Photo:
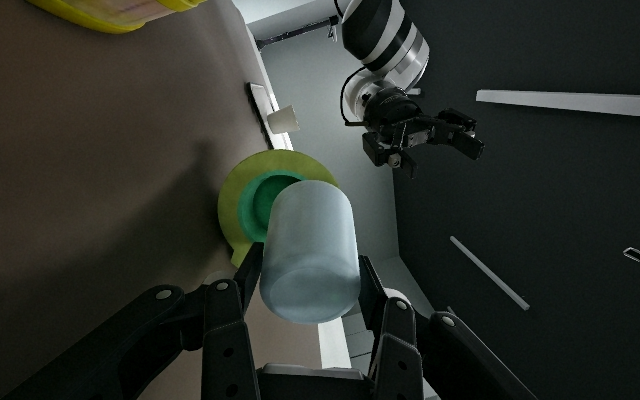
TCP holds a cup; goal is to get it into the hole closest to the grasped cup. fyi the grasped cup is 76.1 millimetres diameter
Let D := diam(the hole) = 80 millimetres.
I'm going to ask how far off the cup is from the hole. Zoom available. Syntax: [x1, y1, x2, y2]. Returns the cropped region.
[200, 110, 460, 370]
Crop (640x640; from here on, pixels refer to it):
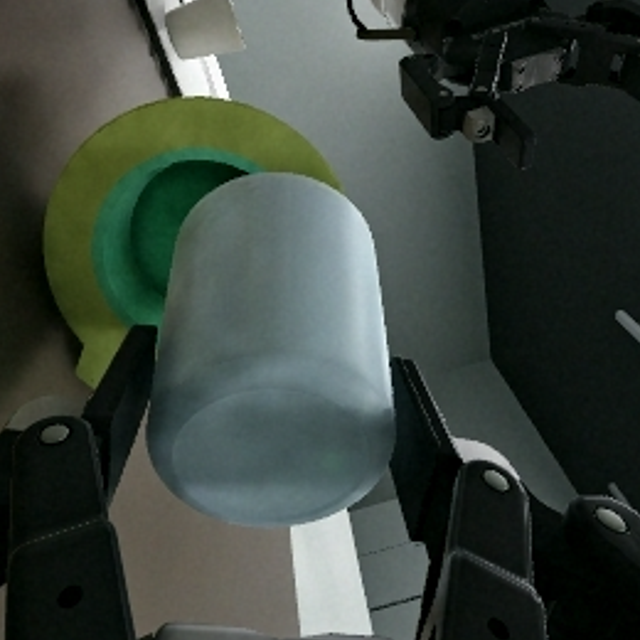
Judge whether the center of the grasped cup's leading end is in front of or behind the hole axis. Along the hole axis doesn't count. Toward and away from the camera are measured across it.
In front
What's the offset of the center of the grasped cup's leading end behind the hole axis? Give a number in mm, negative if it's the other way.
-10.5
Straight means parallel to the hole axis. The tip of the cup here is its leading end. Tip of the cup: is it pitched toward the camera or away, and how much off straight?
Toward, 13.9°
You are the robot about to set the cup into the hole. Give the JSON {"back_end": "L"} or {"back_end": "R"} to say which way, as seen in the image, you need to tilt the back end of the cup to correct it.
{"back_end": "L"}
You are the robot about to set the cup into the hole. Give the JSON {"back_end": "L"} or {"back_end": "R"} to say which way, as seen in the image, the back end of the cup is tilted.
{"back_end": "R"}
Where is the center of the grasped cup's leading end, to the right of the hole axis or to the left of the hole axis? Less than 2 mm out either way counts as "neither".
Right
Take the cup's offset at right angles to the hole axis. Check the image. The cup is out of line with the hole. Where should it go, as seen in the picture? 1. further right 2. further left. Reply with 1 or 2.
2
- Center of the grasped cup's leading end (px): (275, 265)
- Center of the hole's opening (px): (201, 257)
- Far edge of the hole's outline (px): (175, 343)
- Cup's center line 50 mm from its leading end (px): (273, 357)
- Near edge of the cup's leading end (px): (309, 176)
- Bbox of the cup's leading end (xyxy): [174, 171, 374, 343]
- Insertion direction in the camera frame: [-0.03, -0.20, 0.98]
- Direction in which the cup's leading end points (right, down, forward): [-0.03, -0.44, 0.90]
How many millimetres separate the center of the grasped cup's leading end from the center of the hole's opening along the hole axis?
Unclear from this far: about 12 to 33 mm. A closer look would help.
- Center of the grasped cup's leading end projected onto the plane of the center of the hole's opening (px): (275, 254)
